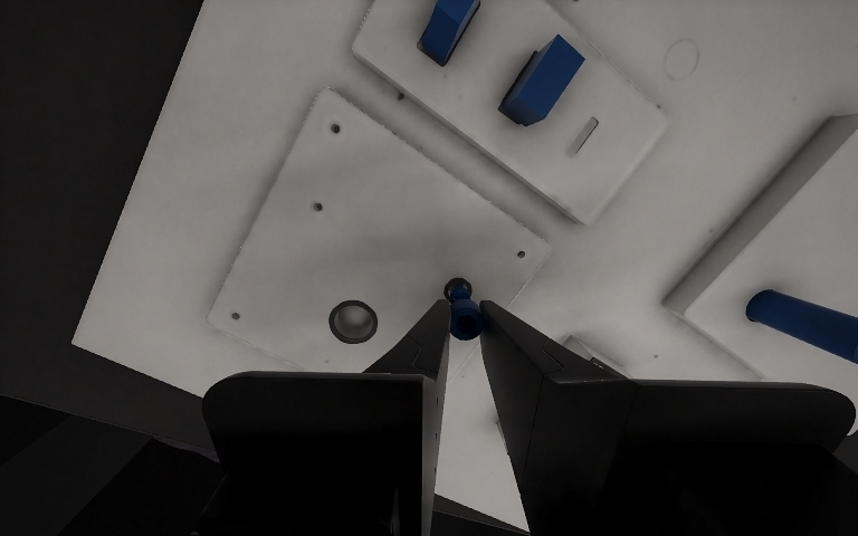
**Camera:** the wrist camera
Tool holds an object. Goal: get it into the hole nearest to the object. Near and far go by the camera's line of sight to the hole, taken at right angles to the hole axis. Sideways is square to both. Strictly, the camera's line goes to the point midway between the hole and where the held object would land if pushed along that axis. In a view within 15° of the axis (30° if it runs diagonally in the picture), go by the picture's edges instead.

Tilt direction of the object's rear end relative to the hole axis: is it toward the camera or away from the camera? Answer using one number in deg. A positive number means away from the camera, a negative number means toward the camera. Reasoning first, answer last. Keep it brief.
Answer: Leading end at (459, 294)
20 mm back along its center line: (463, 313)
If it were straight, that would be at (468, 315)
The difference has a component of 2.9 px toward the camera
At about 2.4 px/mm, that's 2.9 / 2.4 = 1.2 mm
Its rear end leans asin(1.2 / 20) = 3° that way, so its leading end points away from the camera
Answer: -3
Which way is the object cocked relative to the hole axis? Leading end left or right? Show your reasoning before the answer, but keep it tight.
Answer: Leading end at (459, 294)
20 mm back along its center line: (463, 313)
If it were straight, that would be at (468, 315)
The difference has a component of 3.7 px left
At about 2.68 px/mm, that's 3.7 / 2.68 = 1.4 mm
Its rear end leans asin(1.4 / 20) = 4° that way, so its leading end points right
Answer: right
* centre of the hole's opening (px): (458, 291)
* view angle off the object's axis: 21 deg
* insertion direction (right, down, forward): [-0.07, -0.30, 0.95]
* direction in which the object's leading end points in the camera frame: [0.02, -0.27, 0.96]
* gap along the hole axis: 3.2 mm
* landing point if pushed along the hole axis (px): (458, 292)
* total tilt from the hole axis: 5 deg
